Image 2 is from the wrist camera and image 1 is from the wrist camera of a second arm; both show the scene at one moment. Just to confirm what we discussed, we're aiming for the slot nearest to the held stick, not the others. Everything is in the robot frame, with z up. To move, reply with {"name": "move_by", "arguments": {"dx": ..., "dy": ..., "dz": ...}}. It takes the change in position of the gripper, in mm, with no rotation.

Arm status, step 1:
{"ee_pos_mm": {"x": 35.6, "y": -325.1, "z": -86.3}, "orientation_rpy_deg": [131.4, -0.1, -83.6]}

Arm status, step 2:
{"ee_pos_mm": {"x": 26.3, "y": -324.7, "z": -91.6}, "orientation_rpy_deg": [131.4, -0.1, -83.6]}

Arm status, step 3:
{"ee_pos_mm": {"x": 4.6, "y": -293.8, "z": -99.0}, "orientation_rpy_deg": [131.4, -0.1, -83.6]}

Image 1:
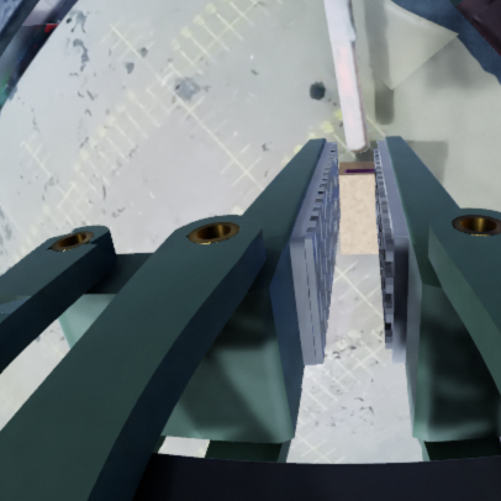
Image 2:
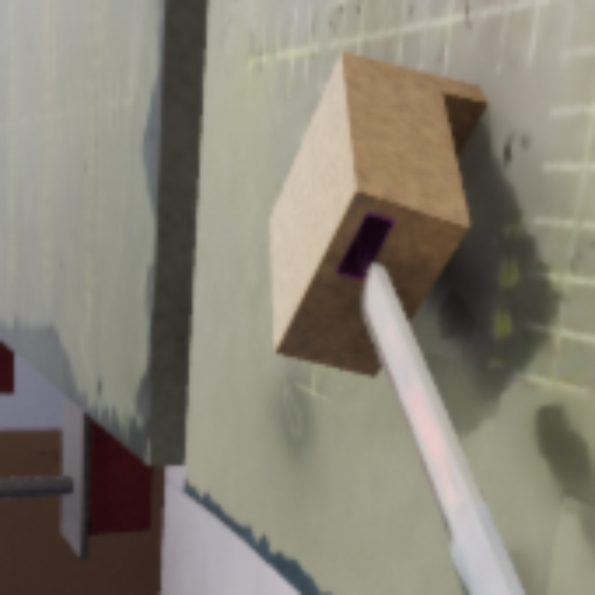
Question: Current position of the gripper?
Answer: {"x": 4.6, "y": -293.8, "z": -99.0}
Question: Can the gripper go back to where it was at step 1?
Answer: {"name": "move_by", "arguments": {"dx": 31.0, "dy": -31.3, "dz": 12.7}}
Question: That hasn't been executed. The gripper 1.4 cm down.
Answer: {"name": "move_by", "arguments": {"dx": 0.0, "dy": 0.0, "dz": -14.0}}
